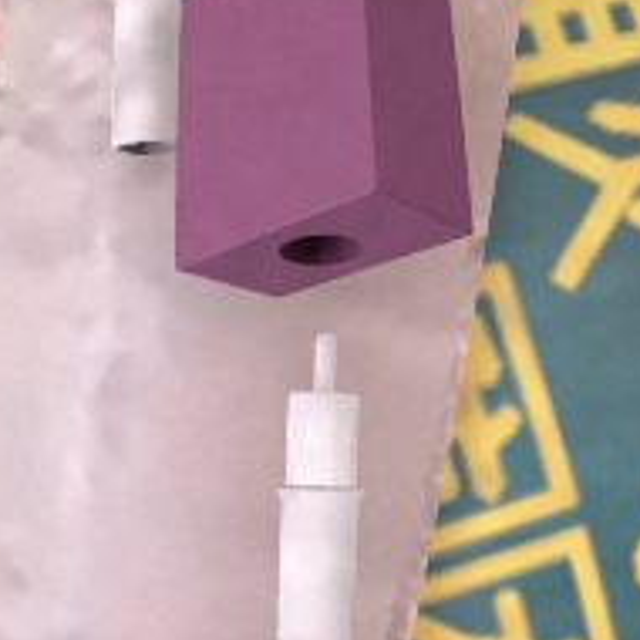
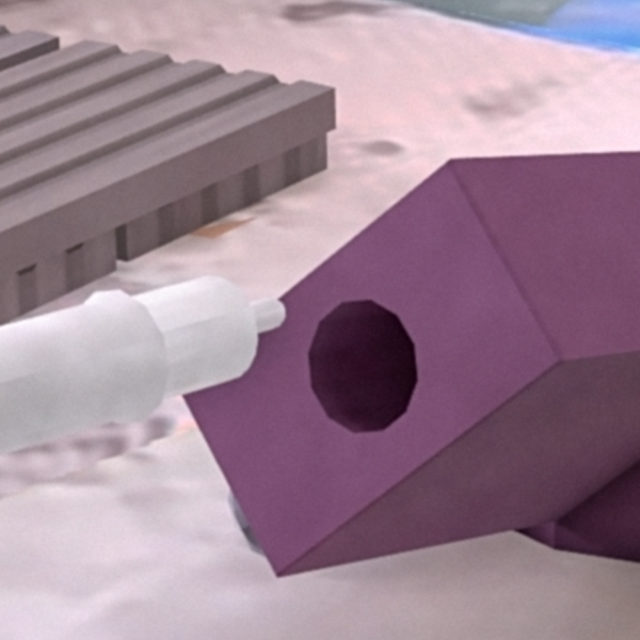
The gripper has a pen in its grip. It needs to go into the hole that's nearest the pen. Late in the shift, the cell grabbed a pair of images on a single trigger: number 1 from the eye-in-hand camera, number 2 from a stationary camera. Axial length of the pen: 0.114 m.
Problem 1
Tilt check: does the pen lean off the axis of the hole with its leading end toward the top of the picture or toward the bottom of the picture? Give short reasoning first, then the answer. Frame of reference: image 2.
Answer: Leading end at (280, 310)
30 mm back along its center line: (45, 377)
If it were straight, that would be at (67, 331)
The difference has a component of 43.5 px toward the bottom of the picture
At about 11.94 px/mm, that's 43.5 / 11.94 = 3.6 mm
Its tail end leans asin(3.6 / 30) = 7° that way, so its leading end points toward the top of the picture
Final answer: up
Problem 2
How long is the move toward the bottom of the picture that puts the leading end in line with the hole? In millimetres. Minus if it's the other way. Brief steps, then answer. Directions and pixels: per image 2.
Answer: Leading end at (280, 310), hole at (362, 366)
Gap along the axis ≈ 14.3 mm
Pushed straight in, it lands at (370, 301)
Its miss has a component of 63.7 px toward the top of the picture
Scale that way ≈ 10.65 px/mm
Offset = 63.7 / 10.65 = 6.0 mm
Final answer: 6.0
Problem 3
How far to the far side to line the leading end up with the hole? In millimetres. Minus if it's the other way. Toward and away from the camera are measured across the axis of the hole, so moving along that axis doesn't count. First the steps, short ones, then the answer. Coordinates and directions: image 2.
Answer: Image 2: leading end at (280, 310), hole at (362, 366)
Image 1: leading end at (326, 333), hole at (321, 250)
Let g be the gap along the axis, d the offset away from image 2's camera, and s the offset downward in image 2
s ≈ -6.0 mm
In image 2 it looks 6.8 mm out along the axis: 0.58 g + 0.81 d + 0.01 s = 6.8
In image 1 it looks 11.2 mm out along the axis: 0.93 g + 0.09 d + 0.34 s = 11.2
Solving: g = 14.4 mm, d = -1.9 mm
Final answer: 1.9
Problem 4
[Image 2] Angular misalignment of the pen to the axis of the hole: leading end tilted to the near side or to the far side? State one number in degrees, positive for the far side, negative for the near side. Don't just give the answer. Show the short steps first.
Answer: Leading end at (280, 310)
30 mm back along its center line: (45, 377)
If it were straight, that would be at (67, 331)
The difference has a component of 29.4 px to the far side
At about 9.09 px/mm, that's 29.4 / 9.09 = 3.2 mm
Its tail end leans asin(3.2 / 30) = 6° that way, so its leading end points to the near side
Final answer: -6
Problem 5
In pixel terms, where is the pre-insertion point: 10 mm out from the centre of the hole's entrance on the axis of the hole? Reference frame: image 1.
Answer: (324, 316)
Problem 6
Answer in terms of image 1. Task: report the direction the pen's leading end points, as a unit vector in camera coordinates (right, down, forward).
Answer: [0.03, -1.00, 0.02]
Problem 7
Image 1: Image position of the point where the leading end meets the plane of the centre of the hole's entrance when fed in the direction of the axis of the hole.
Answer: (322, 234)
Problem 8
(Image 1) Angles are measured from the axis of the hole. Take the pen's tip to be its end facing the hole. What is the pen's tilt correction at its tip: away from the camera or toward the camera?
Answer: The tip needs 8° away from the camera.
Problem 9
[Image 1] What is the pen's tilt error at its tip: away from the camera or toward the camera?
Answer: The tip is off by 8° toward the camera.
